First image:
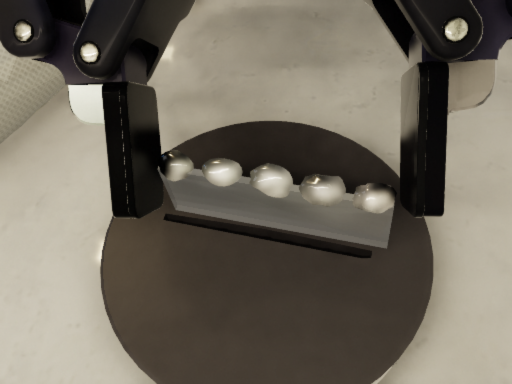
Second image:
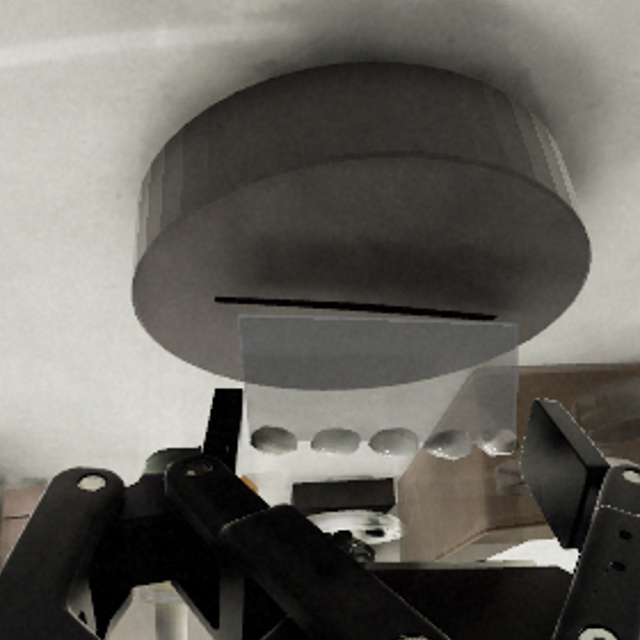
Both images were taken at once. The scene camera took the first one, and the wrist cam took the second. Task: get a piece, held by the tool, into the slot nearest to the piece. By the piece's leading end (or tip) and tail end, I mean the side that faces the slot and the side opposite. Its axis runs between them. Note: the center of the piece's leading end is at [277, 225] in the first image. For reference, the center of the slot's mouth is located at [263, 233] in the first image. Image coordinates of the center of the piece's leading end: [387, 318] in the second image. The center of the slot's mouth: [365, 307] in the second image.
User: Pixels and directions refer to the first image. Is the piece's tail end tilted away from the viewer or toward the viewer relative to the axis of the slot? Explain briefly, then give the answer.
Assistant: If it were straight, the piece would be seen about 32° from end-on
It's seen about 23° from end-on
Its tail end leans 32 - 23 = 9° toward the viewer, so its leading end points away from the viewer
So: toward
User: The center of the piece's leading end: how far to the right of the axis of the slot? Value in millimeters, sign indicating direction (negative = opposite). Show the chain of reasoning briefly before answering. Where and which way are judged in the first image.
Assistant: Leading end at [277, 225], slot at [263, 233]
Gap along the axis ≈ 3.8 mm
Pushed straight in, it lands at [277, 231]
Its miss has a component of 14.8 px to the right
Scale that way ≈ 2.76 px/mm
Offset = 14.8 / 2.76 = 5.4 mm
So: 5.4
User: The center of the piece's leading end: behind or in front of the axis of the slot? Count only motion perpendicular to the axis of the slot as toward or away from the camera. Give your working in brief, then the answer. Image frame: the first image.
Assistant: The first image: leading end at [277, 225], slot at [263, 233]
The second image: leading end at [387, 318], slot at [365, 307]
Let g be the gap along the axis, d the offset away from the first image's camera, and s the offset to the right in the first image
s ≈ 5.3 mm
In the first image it looks 2.3 mm out along the axis: 0.51 g + 0.86 d - 0.03 s = 2.3
In the second image it looks 3.3 mm out along the axis: 0.88 g - 0.47 d + 0.04 s = 3.3
Solving: g = 3.8 mm, d = 0.6 mm
So: behind
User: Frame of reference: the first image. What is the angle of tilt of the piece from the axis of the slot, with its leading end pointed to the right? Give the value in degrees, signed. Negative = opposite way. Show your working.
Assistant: Leading end at [277, 225]
30 mm back along its center line: [274, 184]
If it were straight, that would be at [275, 172]
The difference has a component of 2.1 px to the left
At about 3.42 px/mm, that's 2.1 / 3.42 = 0.6 mm
Its tail end leans asin(0.6 / 30) = 1° that way, so its leading end points to the right
So: 1
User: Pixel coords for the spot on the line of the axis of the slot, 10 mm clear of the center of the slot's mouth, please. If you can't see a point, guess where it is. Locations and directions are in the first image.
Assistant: [261, 219]
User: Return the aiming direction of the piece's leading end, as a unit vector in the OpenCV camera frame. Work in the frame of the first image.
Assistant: [0.08, 0.47, 0.88]
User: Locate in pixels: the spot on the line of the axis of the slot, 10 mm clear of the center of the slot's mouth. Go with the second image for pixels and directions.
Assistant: [369, 343]
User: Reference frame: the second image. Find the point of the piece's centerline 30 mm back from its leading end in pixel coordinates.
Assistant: [397, 436]
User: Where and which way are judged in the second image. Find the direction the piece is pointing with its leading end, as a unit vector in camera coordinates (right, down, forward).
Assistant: [-0.02, -0.97, 0.23]
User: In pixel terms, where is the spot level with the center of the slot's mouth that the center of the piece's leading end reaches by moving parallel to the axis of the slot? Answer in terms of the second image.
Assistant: [386, 305]
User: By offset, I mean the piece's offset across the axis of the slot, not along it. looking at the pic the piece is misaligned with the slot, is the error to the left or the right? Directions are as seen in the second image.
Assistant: to the right
